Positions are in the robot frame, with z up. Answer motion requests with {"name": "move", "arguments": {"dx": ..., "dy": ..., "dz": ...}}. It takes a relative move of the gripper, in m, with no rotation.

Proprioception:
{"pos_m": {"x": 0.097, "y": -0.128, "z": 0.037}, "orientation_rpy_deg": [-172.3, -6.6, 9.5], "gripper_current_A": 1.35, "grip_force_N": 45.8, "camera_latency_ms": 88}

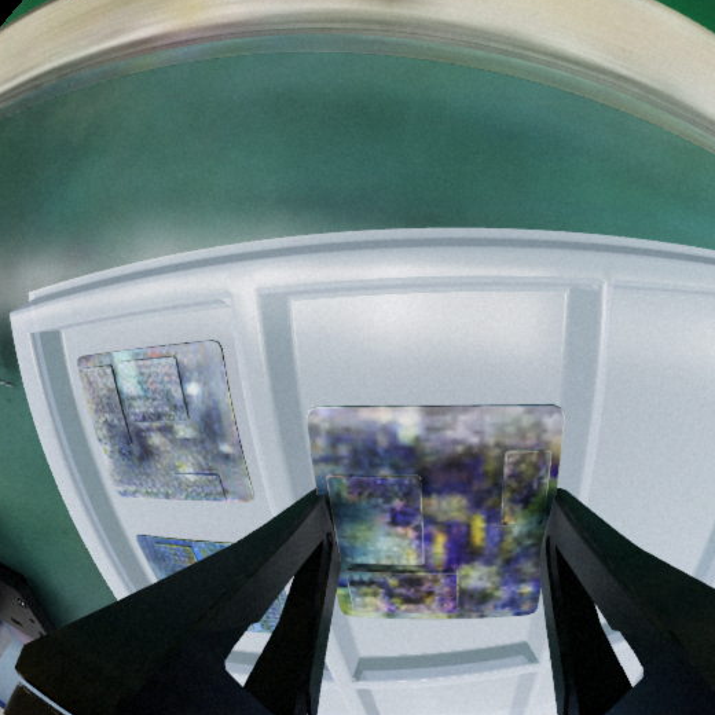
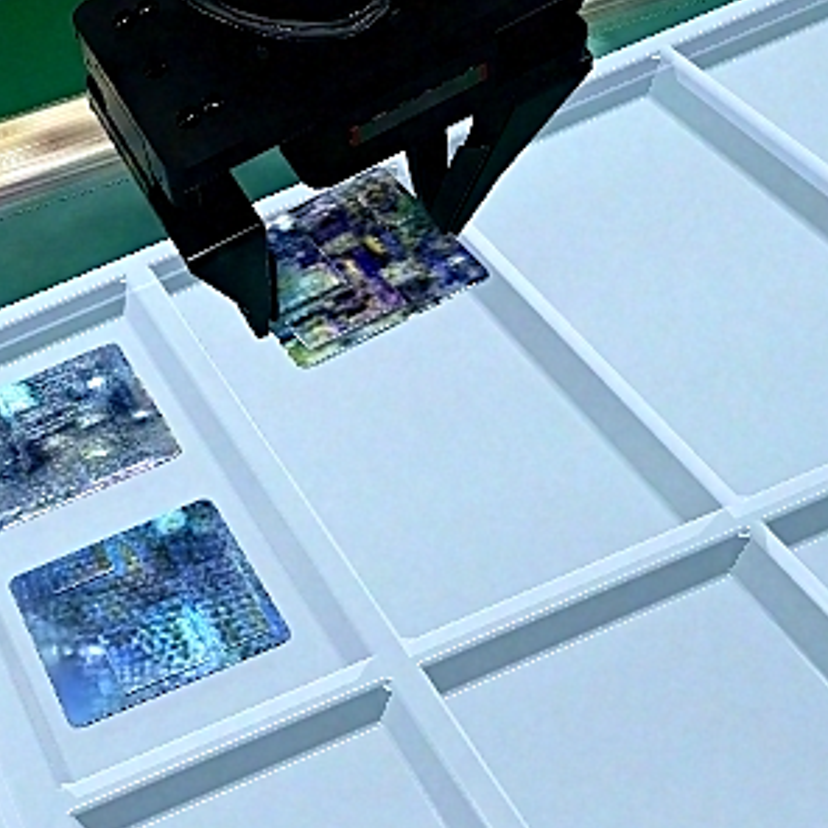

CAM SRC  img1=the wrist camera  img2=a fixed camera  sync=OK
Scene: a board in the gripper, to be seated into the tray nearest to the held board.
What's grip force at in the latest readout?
45.8 N
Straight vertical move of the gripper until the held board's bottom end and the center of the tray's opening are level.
{"name": "move", "arguments": {"dx": 0.000, "dy": 0.000, "dz": -0.021}}
